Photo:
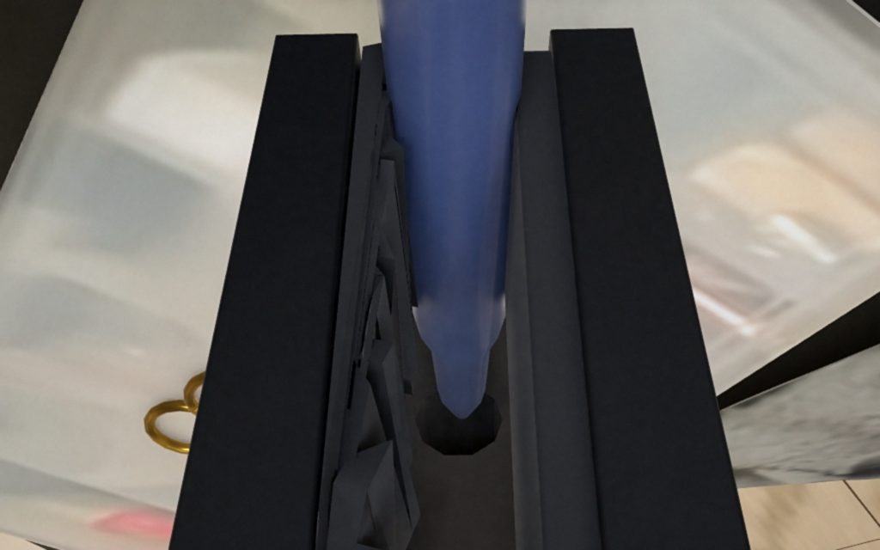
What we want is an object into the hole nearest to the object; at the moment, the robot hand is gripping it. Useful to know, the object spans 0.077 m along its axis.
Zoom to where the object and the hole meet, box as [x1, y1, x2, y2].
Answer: [300, 140, 680, 520]
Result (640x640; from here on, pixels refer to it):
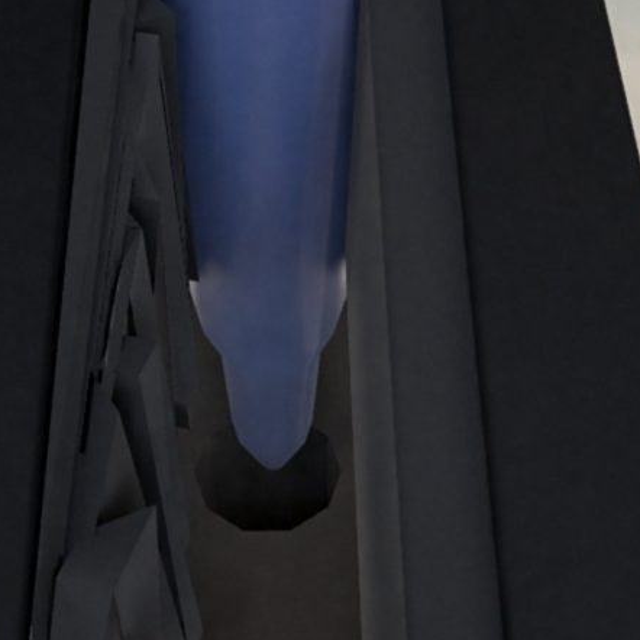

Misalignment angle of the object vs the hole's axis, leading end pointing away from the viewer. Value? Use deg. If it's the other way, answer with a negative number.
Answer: 13

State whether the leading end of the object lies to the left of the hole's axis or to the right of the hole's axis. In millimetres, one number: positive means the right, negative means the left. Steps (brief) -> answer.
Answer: Leading end at (273, 458), hole at (267, 470)
Gap along the axis ≈ 1.9 mm
Pushed straight in, it lands at (273, 472)
Its miss has a component of 6.0 px to the right
Scale that way ≈ 12.49 px/mm
Offset = 6.0 / 12.49 = 0.5 mm
=> 0.5

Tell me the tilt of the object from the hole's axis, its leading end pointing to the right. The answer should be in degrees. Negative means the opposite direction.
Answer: 0
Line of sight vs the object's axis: 23 degrees
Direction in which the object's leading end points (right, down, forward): [0.03, 0.52, 0.86]
